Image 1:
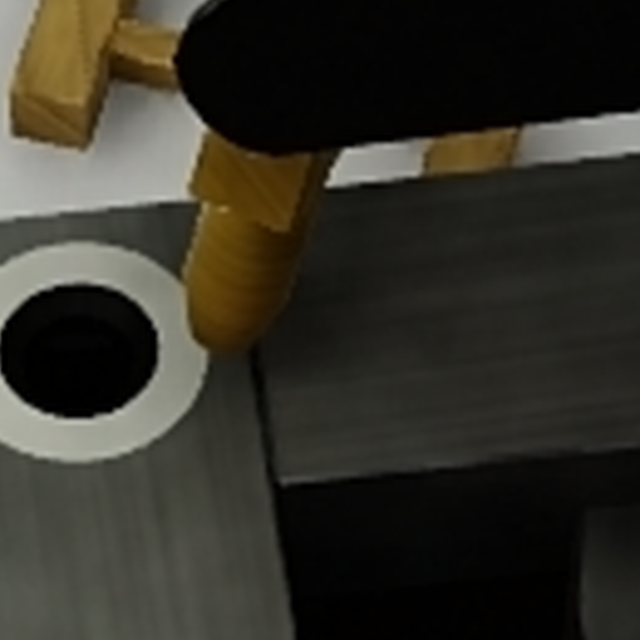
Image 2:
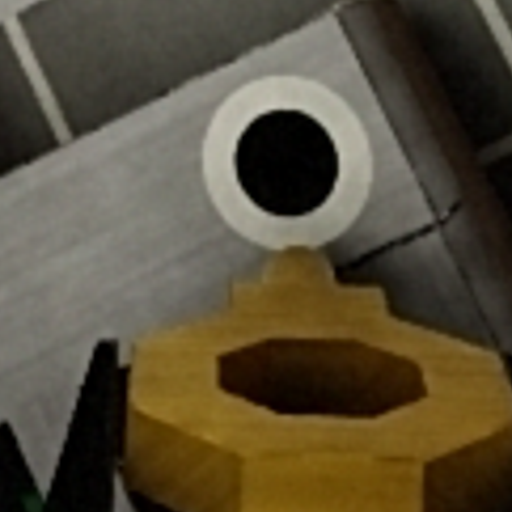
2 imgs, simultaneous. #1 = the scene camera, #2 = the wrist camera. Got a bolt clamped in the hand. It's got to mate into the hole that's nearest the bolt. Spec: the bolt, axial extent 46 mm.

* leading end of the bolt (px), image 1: x=220, y=334
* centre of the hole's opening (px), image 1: x=78, y=350
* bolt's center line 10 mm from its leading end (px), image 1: x=261, y=203
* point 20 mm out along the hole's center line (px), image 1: x=70, y=140
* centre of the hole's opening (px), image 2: x=286, y=163
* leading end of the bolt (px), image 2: x=296, y=265
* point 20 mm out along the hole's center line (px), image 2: x=225, y=199
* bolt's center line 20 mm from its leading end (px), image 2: x=309, y=351
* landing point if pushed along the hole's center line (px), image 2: x=305, y=258
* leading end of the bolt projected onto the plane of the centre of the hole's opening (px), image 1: x=219, y=367

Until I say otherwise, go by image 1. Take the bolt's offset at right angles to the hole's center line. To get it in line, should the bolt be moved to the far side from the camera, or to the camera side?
To the far side from the camera, 1.3 mm.

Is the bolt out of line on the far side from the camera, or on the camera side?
On the camera side, 1.3 mm.

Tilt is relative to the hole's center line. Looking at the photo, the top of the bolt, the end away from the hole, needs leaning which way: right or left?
left

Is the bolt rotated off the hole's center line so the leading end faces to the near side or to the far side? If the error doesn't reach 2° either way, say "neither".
near side

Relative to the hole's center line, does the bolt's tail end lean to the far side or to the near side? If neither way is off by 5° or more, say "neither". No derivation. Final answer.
far side

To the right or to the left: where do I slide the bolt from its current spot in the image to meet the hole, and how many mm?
To the left, 8.1 mm

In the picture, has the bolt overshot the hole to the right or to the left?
It has overshot to the right.
